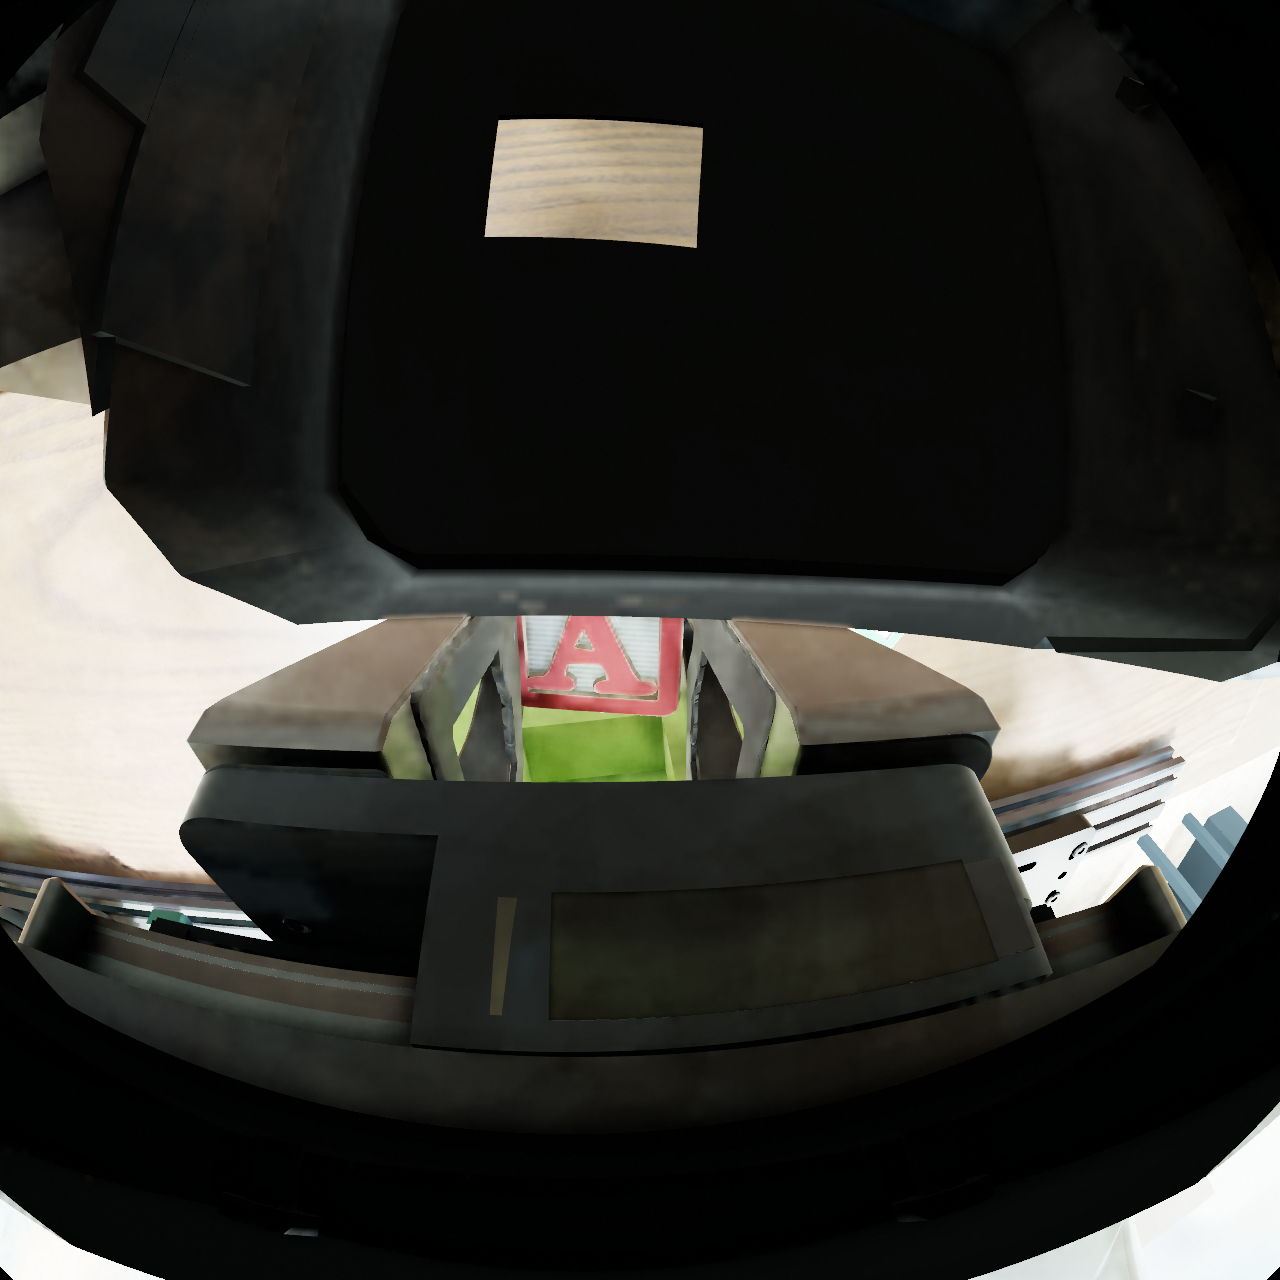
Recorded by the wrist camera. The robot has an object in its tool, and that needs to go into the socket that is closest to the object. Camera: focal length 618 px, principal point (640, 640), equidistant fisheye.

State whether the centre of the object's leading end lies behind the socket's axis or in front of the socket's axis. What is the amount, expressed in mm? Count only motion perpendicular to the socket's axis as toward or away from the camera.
1 mm behind
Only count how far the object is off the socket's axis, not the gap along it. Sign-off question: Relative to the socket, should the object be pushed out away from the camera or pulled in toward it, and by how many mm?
In toward the camera, 1 mm
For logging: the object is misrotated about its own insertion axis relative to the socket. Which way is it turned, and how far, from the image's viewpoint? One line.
clockwise 10 degrees
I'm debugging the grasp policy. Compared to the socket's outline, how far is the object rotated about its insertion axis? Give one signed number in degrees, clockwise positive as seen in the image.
10°
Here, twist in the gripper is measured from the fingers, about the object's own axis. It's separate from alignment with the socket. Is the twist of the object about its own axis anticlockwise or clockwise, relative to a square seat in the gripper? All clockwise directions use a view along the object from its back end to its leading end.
clockwise
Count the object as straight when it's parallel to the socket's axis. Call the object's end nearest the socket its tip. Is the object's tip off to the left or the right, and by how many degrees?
The left, 5°
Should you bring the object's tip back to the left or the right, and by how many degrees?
The right, 5°
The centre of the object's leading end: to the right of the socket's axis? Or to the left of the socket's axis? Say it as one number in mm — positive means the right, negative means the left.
6
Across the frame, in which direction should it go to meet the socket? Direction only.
left
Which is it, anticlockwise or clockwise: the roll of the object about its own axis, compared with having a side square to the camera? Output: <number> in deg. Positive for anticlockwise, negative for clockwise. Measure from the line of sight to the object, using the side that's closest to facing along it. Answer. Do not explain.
-8
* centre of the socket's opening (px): (591, 768)
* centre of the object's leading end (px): (605, 667)
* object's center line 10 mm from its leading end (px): (604, 622)
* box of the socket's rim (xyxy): [507, 712, 682, 834]
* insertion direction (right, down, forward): [0.08, 0.87, 0.49]
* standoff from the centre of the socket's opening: 24 mm
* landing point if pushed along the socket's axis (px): (617, 760)
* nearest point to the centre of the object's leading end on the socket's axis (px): (577, 675)
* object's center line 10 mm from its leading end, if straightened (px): (599, 622)
